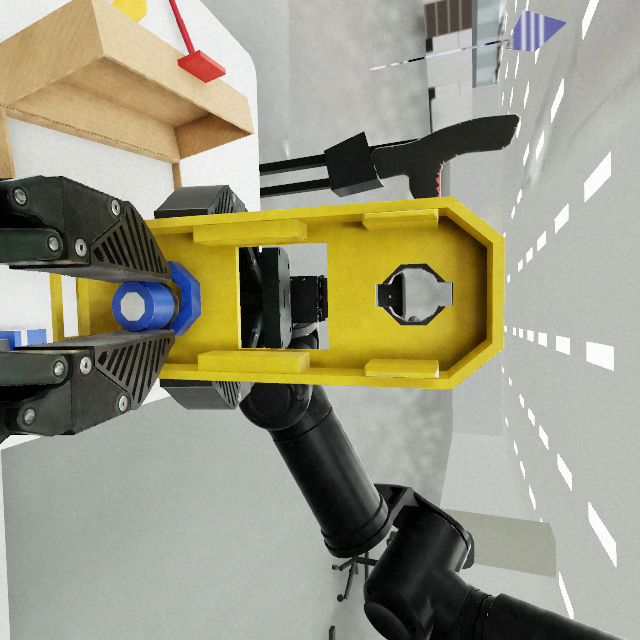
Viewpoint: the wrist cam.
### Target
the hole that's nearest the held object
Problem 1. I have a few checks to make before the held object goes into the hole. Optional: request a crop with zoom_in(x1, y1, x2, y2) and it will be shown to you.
zoom_in(120, 260, 220, 360)
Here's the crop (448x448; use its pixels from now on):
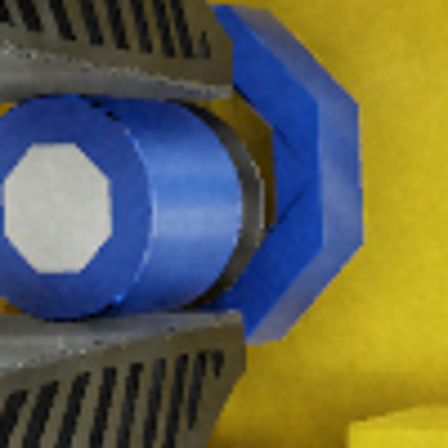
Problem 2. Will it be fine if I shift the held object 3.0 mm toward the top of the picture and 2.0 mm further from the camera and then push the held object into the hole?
Yes. It's already straight, so go ahead.
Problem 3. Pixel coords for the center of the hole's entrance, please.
[171, 176]
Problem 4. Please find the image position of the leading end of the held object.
[185, 204]
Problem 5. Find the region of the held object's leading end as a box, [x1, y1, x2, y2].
[101, 105, 271, 302]
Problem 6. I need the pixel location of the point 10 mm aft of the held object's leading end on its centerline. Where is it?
[122, 206]
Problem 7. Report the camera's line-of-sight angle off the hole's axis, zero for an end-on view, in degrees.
36
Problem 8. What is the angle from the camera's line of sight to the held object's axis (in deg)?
36
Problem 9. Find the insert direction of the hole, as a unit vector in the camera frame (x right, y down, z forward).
[0.26, -0.06, 0.96]
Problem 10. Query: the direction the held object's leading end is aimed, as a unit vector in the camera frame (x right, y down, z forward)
[0.27, -0.05, 0.96]
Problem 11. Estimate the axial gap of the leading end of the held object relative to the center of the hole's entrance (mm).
0.6
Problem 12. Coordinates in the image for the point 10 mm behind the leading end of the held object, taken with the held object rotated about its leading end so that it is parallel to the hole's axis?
[123, 207]
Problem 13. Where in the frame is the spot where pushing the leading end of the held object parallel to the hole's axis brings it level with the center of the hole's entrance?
[189, 204]
